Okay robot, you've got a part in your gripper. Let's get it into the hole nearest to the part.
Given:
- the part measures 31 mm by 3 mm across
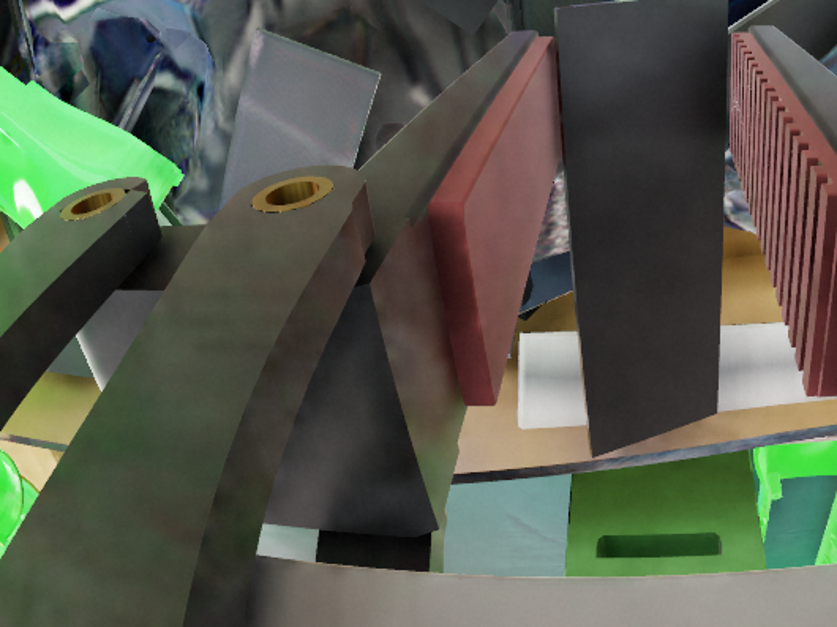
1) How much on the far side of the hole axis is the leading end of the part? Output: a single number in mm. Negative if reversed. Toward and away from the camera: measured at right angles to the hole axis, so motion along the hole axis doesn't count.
-8.0

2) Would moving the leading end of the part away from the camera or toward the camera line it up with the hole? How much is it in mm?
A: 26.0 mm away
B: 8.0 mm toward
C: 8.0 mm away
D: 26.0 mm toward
C

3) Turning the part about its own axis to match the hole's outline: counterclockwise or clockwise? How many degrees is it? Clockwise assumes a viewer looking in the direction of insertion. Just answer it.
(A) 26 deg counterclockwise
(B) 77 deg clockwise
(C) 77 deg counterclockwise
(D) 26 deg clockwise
D

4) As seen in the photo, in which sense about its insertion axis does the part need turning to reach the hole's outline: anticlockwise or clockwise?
clockwise

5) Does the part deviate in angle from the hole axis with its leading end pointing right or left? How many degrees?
0 deg

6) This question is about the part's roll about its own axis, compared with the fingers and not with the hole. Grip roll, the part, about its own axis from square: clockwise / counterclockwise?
Counterclockwise

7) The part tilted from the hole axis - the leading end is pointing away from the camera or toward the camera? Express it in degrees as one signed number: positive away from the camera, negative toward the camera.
-5

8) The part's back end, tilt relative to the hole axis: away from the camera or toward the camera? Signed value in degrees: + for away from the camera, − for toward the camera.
5

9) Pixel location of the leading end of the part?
[653, 431]

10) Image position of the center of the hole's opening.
[659, 545]

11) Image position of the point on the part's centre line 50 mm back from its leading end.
[647, 231]

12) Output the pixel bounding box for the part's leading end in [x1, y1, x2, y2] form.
[587, 406, 717, 458]

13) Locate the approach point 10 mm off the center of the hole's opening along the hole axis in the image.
[658, 526]

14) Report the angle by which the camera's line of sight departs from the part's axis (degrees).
47 deg

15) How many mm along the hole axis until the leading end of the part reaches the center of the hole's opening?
59.0 mm

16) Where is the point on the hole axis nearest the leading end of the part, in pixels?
[654, 406]

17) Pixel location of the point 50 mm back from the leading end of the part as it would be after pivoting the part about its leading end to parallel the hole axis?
[648, 243]

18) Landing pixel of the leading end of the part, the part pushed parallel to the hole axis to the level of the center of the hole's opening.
[659, 568]
